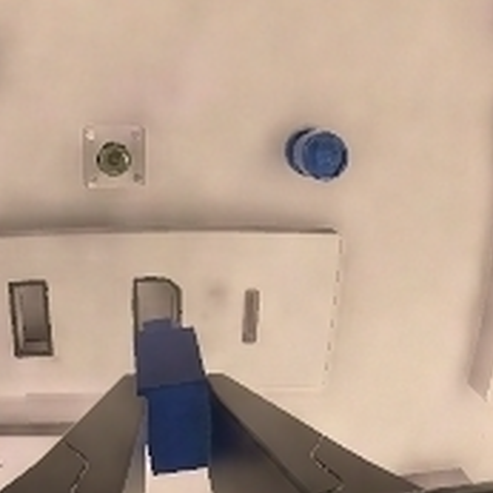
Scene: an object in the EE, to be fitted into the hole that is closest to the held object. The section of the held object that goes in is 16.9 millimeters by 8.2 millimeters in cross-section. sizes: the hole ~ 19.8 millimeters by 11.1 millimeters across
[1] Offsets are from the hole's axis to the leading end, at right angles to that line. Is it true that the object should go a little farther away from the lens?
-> Yes

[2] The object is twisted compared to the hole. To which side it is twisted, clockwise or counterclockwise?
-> Counterclockwise

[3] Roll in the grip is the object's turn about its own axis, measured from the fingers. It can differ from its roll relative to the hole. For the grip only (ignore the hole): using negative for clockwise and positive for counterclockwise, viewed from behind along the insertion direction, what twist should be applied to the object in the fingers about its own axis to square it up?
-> -9°

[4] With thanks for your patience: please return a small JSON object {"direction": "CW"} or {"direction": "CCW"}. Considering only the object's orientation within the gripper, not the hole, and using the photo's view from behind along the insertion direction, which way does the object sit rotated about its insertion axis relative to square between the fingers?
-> {"direction": "CCW"}

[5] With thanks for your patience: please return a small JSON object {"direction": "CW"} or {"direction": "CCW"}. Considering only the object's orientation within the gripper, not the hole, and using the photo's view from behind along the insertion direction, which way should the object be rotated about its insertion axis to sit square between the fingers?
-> {"direction": "CW"}

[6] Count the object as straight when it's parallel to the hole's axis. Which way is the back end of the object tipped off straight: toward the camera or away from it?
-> The back end is tipped away from the camera.

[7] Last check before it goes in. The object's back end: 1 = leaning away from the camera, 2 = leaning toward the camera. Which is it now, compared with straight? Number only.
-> 1
